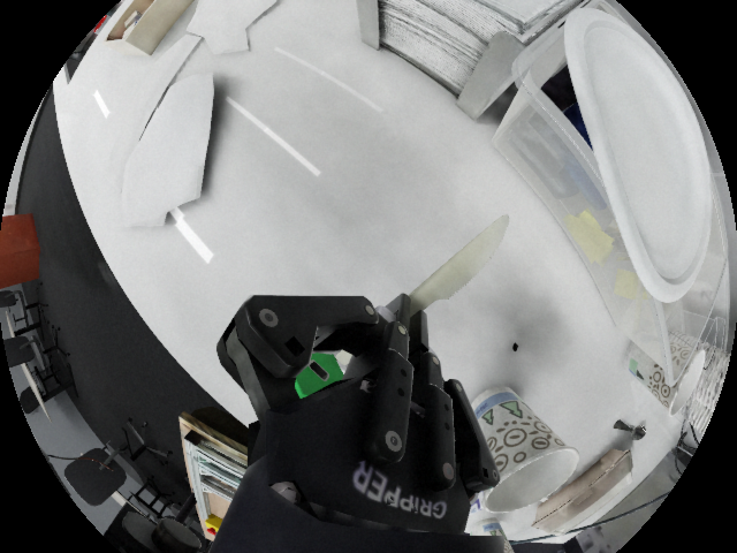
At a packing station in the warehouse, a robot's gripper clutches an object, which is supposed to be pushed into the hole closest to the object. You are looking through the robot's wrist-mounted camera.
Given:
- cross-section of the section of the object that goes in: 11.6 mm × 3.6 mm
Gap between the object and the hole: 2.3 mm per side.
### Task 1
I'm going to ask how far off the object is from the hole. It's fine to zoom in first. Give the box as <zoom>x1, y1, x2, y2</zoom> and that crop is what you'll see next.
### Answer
<zoom>260, 290, 380, 410</zoom>
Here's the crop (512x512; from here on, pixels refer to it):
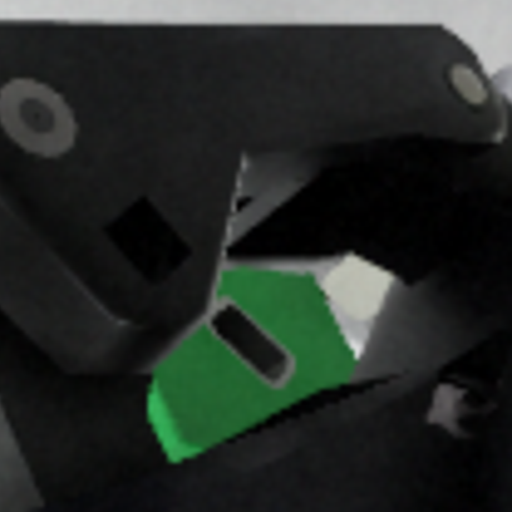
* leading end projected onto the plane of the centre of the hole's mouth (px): [279, 347]
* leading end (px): [340, 301]
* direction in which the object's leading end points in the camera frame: [-0.68, 0.63, 0.38]

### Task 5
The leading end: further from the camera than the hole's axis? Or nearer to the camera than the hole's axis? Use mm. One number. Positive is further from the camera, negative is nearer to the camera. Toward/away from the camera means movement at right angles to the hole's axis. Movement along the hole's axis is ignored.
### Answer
5.1
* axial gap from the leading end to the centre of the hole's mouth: 18.2 mm

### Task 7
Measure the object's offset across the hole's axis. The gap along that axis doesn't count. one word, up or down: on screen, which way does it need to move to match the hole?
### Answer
up

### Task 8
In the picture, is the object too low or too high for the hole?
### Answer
It's too low in the picture.

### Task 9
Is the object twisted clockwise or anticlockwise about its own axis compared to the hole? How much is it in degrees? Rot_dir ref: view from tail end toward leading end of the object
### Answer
anticlockwise, 2°
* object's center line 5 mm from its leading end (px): [358, 288]
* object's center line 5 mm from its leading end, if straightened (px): [358, 287]
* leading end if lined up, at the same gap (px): [310, 295]
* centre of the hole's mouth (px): [250, 342]
